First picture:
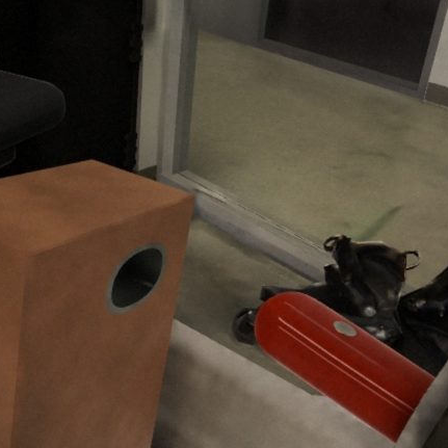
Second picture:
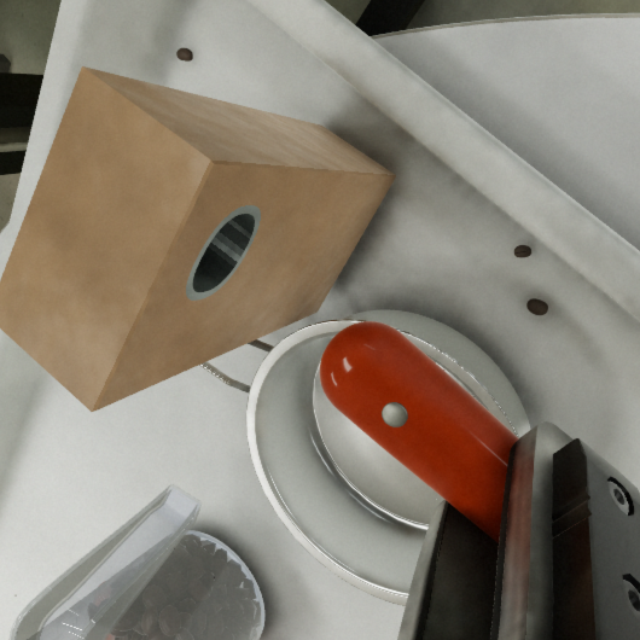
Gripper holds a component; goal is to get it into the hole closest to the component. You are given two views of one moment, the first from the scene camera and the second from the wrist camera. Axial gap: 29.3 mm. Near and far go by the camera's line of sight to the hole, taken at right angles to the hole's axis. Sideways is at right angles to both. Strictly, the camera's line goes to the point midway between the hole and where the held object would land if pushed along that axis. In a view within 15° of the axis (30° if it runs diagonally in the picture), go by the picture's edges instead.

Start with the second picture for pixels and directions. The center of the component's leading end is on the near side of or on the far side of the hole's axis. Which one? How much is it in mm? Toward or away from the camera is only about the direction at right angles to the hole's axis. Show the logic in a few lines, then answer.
The second picture: leading end at (332, 338), hole at (224, 253)
The first picture: leading end at (264, 307), hole at (138, 277)
Let g be the gap along the axis, d the offset away from the second picture's camera, and s the offset downward in the second picture
s ≈ 0.3 mm
In the second picture it looks 24.0 mm out along the axis: 0.89 g + 0.46 d = 24.0
In the first picture it looks -4.2 mm across the axis (down is positive): 1.0 d = -4.2
Solving: g = 29.1 mm, d = -4.2 mm
Answer: Near side, 4.2 mm
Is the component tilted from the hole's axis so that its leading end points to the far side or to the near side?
Near side
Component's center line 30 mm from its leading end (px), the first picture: (394, 395)
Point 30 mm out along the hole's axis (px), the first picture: (259, 328)
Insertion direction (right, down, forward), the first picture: [-0.87, -0.31, 0.39]
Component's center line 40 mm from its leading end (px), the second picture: (500, 484)
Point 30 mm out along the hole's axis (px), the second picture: (340, 342)
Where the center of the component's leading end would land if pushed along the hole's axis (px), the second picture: (215, 248)
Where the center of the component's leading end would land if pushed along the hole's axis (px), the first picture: (145, 259)
